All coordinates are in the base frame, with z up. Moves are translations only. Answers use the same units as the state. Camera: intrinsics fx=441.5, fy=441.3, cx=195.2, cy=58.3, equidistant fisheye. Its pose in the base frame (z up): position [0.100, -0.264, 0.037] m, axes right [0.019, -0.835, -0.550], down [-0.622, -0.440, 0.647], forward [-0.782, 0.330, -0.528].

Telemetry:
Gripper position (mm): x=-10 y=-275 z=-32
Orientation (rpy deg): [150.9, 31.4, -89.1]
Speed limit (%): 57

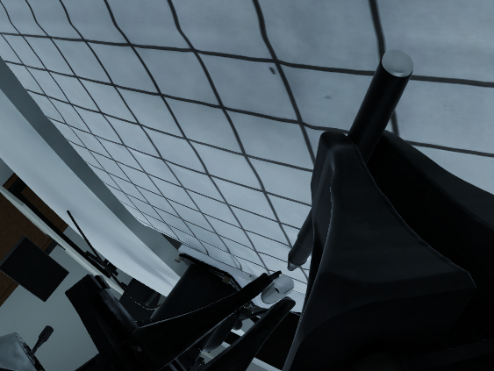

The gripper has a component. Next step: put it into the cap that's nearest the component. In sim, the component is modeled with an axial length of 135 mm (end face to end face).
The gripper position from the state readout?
x=-10 y=-275 z=-32
